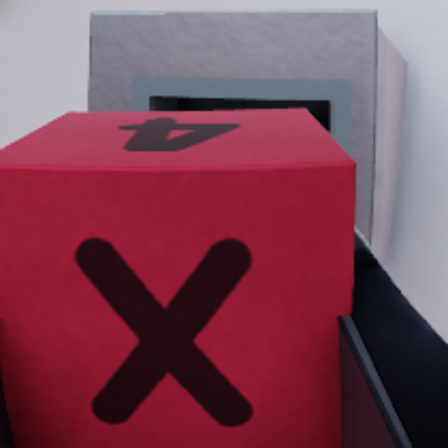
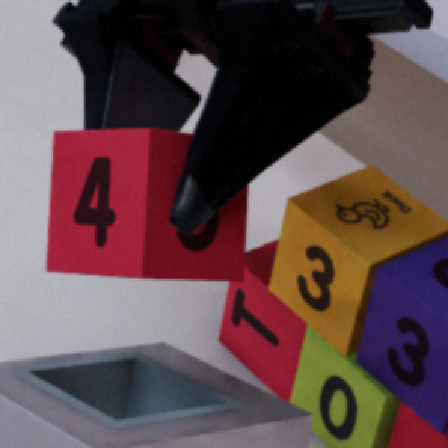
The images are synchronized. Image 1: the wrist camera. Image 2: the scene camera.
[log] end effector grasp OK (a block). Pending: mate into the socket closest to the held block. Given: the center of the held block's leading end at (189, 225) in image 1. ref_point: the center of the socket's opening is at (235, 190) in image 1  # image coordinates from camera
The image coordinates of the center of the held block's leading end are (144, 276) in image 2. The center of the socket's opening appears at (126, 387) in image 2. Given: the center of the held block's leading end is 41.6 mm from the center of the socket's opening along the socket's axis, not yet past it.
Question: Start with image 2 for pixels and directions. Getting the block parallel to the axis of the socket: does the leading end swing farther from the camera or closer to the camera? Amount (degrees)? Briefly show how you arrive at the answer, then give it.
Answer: If it were straight, the block would be seen about 76° from end-on
It's seen about 89° from end-on
Its tail end leans 89 - 76 = 13° farther from the camera, so its leading end points closer to the camera
Answer: Farther, 13°
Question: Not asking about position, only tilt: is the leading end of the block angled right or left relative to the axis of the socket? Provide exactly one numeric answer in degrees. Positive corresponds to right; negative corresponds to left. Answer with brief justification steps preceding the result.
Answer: Leading end at (144, 276)
50 mm back along its center line: (152, 135)
If it were straight, that would be at (165, 138)
The difference has a component of 13.2 px left
At about 2.84 px/mm, that's 13.2 / 2.84 = 4.6 mm
Its tail end leans asin(4.6 / 50) = 5° that way, so its leading end points right
Answer: 5
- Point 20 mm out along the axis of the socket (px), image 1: (217, 204)
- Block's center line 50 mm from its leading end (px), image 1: (166, 341)
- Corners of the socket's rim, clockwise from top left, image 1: (149, 95), (330, 100), (323, 282), (147, 267)
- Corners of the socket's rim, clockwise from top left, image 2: (27, 371), (135, 357), (226, 402), (116, 420)
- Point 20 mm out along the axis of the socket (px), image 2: (134, 334)
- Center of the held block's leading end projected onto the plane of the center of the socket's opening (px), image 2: (128, 387)
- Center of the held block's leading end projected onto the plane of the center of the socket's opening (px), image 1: (232, 191)
